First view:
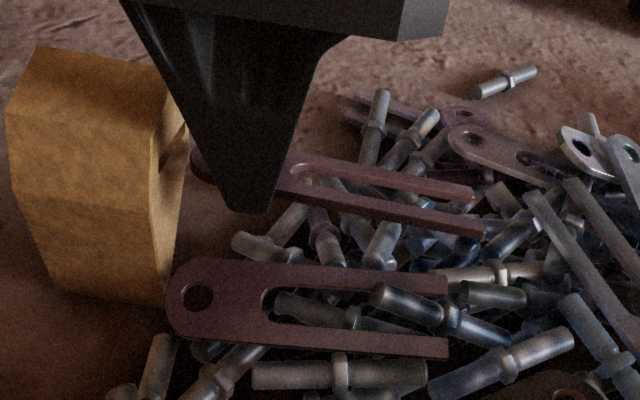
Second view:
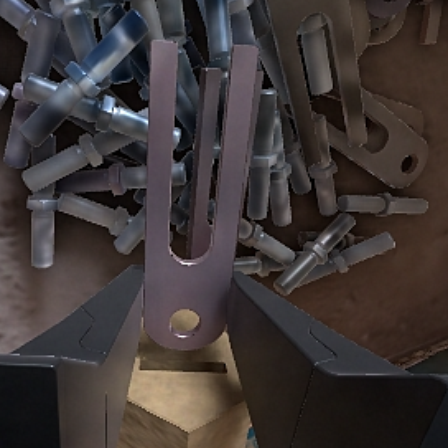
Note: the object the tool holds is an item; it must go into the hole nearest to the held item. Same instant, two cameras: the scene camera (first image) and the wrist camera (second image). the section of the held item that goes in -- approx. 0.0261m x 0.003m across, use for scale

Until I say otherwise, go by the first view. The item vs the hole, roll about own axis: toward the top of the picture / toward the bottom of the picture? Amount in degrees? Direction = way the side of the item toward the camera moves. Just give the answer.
0°

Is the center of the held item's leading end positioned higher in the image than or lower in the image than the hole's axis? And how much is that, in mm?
1.5 mm lower

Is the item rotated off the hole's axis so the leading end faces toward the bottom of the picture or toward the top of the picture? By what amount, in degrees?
1° up

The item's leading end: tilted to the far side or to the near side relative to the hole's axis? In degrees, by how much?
2° to the near side

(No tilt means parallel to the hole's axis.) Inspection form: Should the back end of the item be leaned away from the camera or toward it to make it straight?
The back end should be leaned 2° toward the camera.

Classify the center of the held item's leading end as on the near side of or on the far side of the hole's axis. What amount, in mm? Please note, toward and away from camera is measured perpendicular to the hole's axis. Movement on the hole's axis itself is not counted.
1.4 mm to the far side

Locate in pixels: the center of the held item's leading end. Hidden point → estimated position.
(191, 153)

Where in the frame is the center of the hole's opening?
(172, 145)

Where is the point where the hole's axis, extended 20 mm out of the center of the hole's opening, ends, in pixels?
(240, 157)

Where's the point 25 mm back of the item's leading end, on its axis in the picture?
(275, 171)

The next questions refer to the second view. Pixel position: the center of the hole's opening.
(183, 366)

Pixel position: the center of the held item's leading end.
(182, 348)

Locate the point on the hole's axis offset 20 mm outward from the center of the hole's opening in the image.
(188, 312)

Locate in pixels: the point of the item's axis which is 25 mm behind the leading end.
(187, 276)

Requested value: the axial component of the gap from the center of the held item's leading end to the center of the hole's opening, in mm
5.4

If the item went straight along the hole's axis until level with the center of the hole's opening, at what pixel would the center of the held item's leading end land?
(181, 361)

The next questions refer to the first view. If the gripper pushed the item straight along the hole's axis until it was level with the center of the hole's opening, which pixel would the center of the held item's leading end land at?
(172, 150)

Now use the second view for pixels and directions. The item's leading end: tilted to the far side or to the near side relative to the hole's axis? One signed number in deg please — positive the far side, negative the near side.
-2

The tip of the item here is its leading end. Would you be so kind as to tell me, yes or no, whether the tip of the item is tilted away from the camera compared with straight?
No

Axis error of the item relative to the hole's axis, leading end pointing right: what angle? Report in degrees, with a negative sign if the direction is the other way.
1

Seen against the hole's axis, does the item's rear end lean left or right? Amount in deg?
1° left
